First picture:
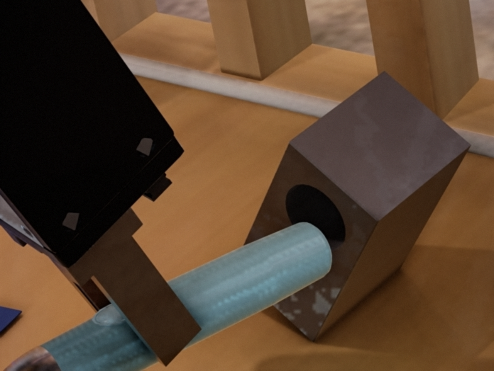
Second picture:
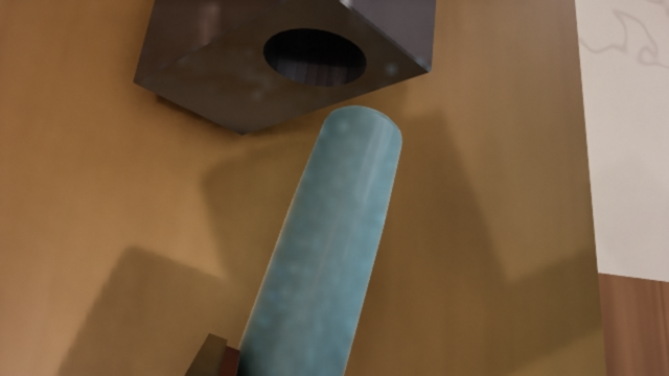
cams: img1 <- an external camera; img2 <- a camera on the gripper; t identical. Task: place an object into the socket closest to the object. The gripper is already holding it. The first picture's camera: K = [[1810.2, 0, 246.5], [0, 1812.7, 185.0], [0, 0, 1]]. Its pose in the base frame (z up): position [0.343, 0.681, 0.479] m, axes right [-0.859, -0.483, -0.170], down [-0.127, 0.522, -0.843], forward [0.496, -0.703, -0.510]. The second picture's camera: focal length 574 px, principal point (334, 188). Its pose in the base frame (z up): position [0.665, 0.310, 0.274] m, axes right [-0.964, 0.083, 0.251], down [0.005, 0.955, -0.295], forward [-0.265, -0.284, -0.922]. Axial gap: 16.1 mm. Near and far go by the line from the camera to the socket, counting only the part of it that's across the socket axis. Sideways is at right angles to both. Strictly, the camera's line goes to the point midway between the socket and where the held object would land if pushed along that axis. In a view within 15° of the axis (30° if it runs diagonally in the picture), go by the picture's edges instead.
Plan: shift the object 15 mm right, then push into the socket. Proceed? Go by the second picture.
Not yet. That move goes the wrong way. Tilt the object's rear end 10° right and 7° away from the camera, pivoting on its leading end. Move the object 15 mm left. Then slide it straight in.
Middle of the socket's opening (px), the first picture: (315, 217)
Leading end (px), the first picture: (317, 246)
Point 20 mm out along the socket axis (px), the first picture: (278, 247)
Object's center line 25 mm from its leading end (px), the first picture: (258, 275)
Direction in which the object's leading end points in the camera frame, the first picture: [0.79, -0.36, 0.50]
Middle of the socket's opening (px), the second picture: (314, 59)
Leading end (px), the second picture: (365, 125)
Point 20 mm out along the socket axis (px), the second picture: (304, 130)
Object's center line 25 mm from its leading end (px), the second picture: (337, 213)
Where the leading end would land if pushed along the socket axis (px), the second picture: (371, 68)
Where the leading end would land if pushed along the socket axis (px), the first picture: (346, 222)
